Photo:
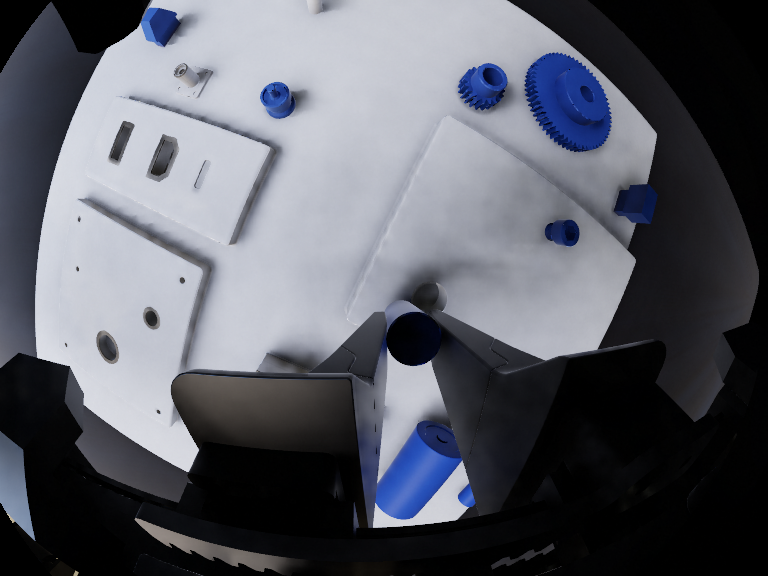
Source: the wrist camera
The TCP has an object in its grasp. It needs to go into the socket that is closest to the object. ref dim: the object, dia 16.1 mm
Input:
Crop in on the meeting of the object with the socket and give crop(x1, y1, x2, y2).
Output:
crop(310, 230, 470, 390)
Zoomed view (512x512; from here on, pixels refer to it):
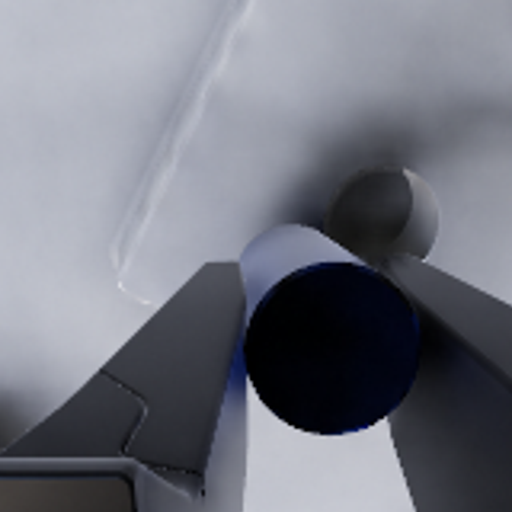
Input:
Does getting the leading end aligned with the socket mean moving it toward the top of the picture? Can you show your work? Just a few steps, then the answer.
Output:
Leading end at [290, 282], socket at [382, 224]
Gap along the axis ≈ 2.2 mm
Pushed straight in, it lands at [288, 277]
Its miss has a component of 49.7 px toward the bottom of the picture
Scale that way ≈ 6.8 px/mm
Offset = 49.7 / 6.8 = 7.3 mm
Final answer: Yes
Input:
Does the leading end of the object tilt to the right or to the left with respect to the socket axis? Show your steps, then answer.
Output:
Leading end at [290, 282]
30 mm back along its center line: [312, 316]
If it were straight, that would be at [332, 362]
The difference has a component of 20.6 px to the left
At about 8.98 px/mm, that's 20.6 / 8.98 = 2.3 mm
Its back end leans asin(2.3 / 30) = 4° that way, so its leading end points to the right
Final answer: Right
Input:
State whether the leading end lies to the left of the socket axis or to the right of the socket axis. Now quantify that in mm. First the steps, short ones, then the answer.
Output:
Leading end at [290, 282], socket at [382, 224]
Gap along the axis ≈ 2.2 mm
Pushed straight in, it lands at [288, 277]
Its miss has a component of 93.0 px to the left
Scale that way ≈ 6.92 px/mm
Offset = 93.0 / 6.92 = 13.4 mm
Final answer: Left, 13.4 mm
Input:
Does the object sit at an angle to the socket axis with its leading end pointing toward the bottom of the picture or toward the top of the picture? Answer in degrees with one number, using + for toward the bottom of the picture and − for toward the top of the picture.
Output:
+10
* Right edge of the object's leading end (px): [347, 280]
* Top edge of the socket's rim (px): [384, 166]
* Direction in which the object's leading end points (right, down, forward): [-0.02, -0.03, 1.00]
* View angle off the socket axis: 20°
